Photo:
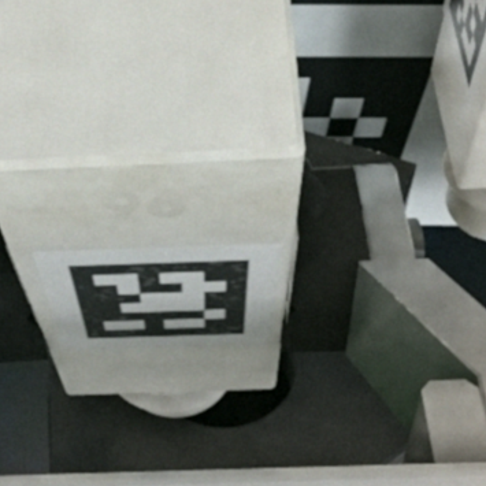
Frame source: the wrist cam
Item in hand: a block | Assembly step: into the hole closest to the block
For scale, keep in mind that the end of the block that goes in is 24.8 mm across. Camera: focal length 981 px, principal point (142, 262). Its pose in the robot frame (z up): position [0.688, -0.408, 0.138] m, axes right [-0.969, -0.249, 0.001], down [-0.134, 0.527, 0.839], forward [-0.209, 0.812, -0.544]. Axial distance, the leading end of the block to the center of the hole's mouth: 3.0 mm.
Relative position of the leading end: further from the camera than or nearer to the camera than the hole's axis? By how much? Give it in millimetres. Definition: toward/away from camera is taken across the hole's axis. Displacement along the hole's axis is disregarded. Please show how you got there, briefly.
Leading end at (176, 363), hole at (222, 358)
Gap along the axis ≈ 3.0 mm
Pushed straight in, it lands at (176, 370)
Its miss has a component of 9.6 px nearer to the camera
Scale that way ≈ 5.1 px/mm
Offset = 9.6 / 5.1 = 1.9 mm
=> nearer, 1.9 mm

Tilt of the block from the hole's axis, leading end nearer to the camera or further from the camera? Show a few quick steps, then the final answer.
Leading end at (176, 363)
50 mm back along its center line: (158, 214)
If it were straight, that would be at (156, 187)
The difference has a component of 26.1 px nearer to the camera
At about 6.23 px/mm, that's 26.1 / 6.23 = 4.2 mm
Its back end leans asin(4.2 / 50) = 5° that way, so its leading end points further from the camera
=> further

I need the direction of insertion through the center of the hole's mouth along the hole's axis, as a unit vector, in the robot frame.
[-0.32, 0.95, 0.00]

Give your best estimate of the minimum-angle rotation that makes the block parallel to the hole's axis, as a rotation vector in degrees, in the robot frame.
[5, 2, 0]

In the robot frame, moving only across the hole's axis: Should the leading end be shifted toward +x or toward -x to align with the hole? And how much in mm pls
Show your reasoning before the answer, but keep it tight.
Move to the right ≈ 8.1 mm, along [-0.95, -0.32, -0.03]
Move further from the camera ≈ 1.9 mm, along [0.02, 0.01, -1.00]
x: 8.1 × -0.95 + 1.9 × 0.02 = -7.7 mm
=> -x, 7.7 mm

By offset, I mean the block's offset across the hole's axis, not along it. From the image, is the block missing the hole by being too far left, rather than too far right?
Yes

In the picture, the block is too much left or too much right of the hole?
Too much left

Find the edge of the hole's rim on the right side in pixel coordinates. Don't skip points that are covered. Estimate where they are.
(297, 354)

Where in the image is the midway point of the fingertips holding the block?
(159, 207)

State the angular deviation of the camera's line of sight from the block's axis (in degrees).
22°

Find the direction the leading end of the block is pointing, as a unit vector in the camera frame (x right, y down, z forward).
[0.07, 0.47, 0.88]
